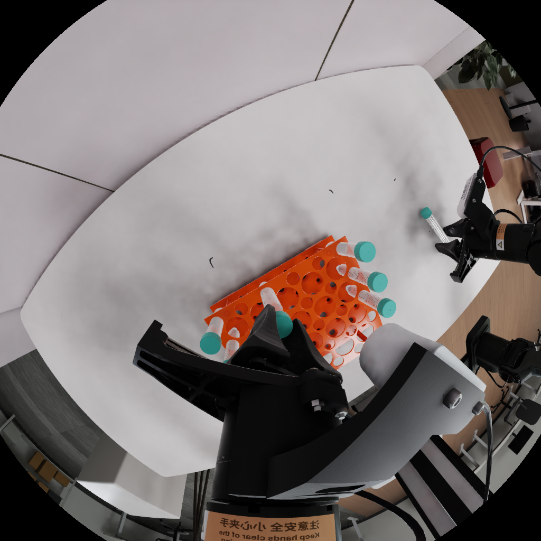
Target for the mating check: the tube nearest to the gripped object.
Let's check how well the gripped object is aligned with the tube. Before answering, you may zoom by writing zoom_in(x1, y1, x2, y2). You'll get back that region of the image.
zoom_in(230, 270, 330, 370)
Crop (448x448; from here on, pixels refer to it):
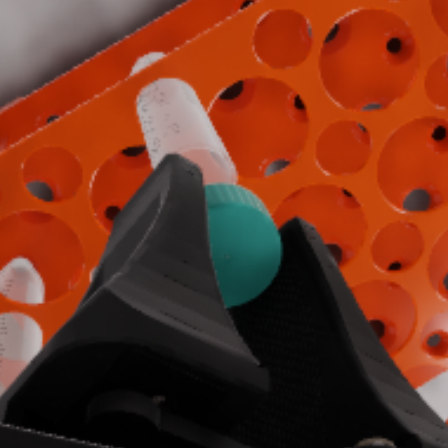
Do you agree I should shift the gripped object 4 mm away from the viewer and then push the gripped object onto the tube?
Not yet. That move goes the wrong way. Shift the gripped object 4 mm toward the viewer. Then push it straight on.
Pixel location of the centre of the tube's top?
[197, 181]
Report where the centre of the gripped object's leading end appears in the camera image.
[216, 235]
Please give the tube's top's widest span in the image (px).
80 px
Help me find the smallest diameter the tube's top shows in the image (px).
74 px
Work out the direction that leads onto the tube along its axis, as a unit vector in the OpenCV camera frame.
[-0.11, -0.16, 0.98]
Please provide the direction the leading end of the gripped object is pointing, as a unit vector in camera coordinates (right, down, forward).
[-0.13, -0.16, 0.98]
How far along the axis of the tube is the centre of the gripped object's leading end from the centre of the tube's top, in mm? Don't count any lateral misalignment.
21 mm
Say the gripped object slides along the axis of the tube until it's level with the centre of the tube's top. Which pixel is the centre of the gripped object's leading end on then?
[202, 197]
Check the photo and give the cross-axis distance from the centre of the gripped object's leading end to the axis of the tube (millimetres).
4 mm
